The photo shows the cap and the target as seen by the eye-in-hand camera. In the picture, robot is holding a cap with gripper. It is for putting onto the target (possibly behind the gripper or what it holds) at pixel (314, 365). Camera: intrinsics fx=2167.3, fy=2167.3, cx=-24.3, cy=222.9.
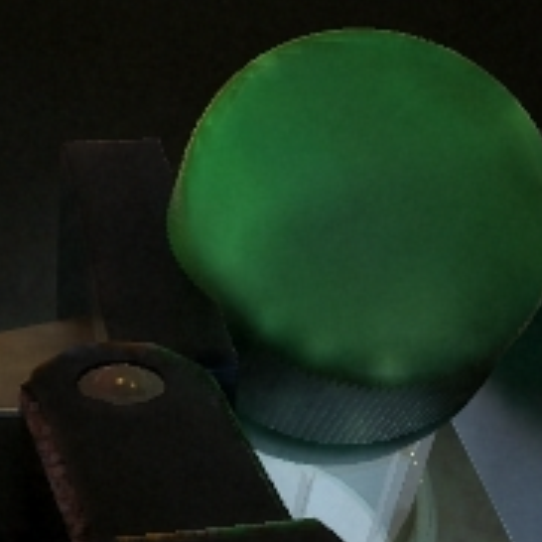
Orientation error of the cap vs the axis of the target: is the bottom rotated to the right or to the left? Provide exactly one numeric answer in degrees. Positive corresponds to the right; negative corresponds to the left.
-5
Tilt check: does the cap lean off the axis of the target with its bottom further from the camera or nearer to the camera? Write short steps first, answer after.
If it were straight, the cap would be seen about 36° from end-on
It's seen about 20° from end-on
Its upper end leans 36 - 20 = 16° nearer to the camera, so its bottom points further from the camera
Answer: further
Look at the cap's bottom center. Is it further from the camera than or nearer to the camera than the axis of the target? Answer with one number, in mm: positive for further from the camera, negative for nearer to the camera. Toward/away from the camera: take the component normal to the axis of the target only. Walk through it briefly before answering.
Bottom at x=317, y=304, target at x=314, y=365
Gap along the axis ≈ 5.6 mm
Pushed straight on, it lands at x=308, y=346
Its miss has a component of 16.8 px further from the camera
Scale that way ≈ 10.78 px/mm
Offset = 16.8 / 10.78 = 1.6 mm
Answer: +1.6
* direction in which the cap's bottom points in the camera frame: [-0.02, 0.34, 0.94]
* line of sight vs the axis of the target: 35 deg
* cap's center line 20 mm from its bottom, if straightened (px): x=357, y=132
